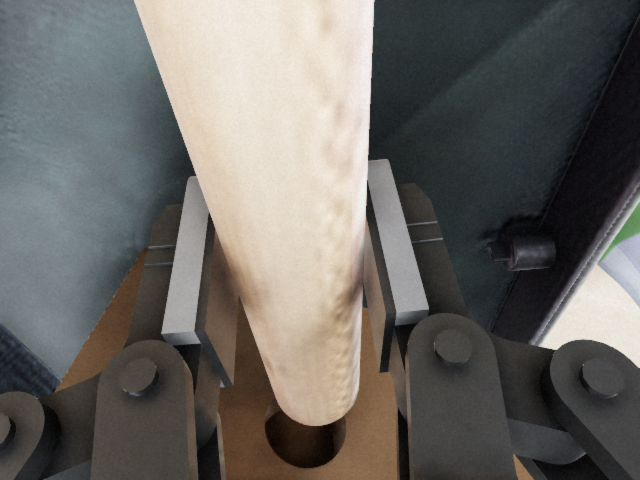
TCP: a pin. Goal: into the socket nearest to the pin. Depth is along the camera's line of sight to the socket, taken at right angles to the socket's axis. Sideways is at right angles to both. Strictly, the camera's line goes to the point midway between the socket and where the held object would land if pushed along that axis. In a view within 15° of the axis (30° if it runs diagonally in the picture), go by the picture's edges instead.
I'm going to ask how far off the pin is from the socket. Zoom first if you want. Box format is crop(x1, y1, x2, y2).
crop(210, 140, 550, 480)
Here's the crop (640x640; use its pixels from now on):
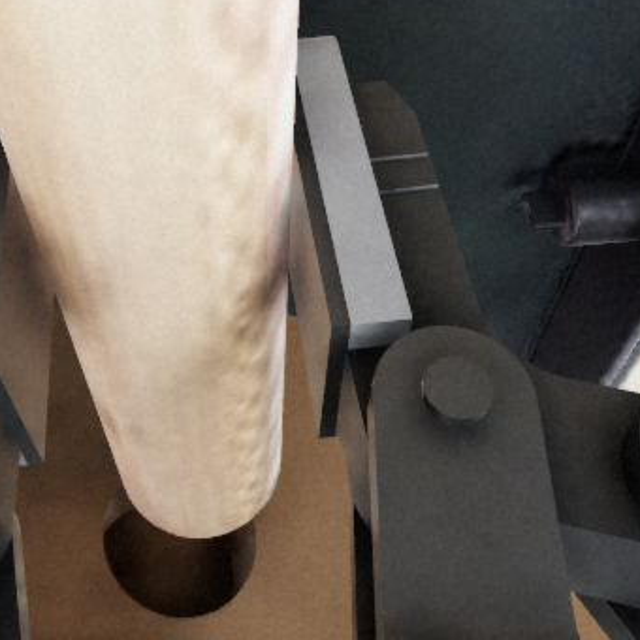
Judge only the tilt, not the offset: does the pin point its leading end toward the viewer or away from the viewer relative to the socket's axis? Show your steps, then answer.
Leading end at (200, 458)
50 mm back along its center line: (178, 311)
If it were straight, that would be at (269, 294)
The difference has a component of 45.7 px toward the viewer
At about 6.31 px/mm, that's 45.7 / 6.31 = 7.2 mm
Its tail end leans asin(7.2 / 50) = 8° that way, so its leading end points away from the viewer
So: away
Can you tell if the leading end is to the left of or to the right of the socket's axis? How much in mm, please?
left, 2.2 mm
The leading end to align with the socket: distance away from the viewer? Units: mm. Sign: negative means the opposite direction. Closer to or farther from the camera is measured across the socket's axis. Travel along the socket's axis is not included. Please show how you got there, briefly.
Leading end at (200, 458), socket at (180, 534)
Gap along the axis ≈ 24.4 mm
Pushed straight in, it lands at (177, 512)
Its miss has a component of 18.6 px away from the viewer
Scale that way ≈ 5.14 px/mm
Offset = 18.6 / 5.14 = 3.6 mm
So: -3.6
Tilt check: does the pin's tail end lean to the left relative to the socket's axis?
yes
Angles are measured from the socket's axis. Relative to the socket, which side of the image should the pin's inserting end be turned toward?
Left
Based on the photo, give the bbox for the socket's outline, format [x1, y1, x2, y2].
[103, 460, 256, 617]
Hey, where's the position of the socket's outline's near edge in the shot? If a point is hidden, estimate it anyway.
(148, 609)
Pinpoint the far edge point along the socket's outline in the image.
(209, 467)
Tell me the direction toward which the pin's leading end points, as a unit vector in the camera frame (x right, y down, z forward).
[0.05, 0.62, 0.78]
